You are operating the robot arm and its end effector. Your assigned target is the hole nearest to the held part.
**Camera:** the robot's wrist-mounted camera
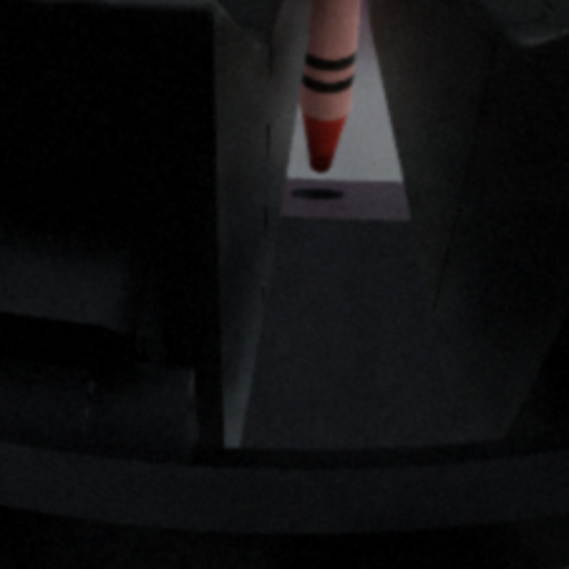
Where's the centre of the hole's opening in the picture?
(317, 194)
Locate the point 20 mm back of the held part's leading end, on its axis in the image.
(327, 69)
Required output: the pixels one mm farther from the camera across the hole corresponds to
1.2
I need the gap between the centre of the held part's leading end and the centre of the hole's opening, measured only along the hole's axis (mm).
6
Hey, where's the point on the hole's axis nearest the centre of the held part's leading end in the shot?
(318, 159)
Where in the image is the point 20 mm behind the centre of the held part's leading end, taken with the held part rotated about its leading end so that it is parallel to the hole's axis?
(325, 45)
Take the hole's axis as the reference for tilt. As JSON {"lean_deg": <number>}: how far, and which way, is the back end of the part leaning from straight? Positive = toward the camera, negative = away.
{"lean_deg": 33}
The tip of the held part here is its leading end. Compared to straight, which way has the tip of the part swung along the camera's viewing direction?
Away from the camera
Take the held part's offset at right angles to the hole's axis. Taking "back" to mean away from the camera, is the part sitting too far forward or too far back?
too far forward
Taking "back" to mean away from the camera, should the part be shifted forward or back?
back
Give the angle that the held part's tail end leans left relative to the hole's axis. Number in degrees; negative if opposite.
-1
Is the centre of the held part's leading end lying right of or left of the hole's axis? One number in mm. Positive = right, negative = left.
0
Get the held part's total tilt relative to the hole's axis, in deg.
33
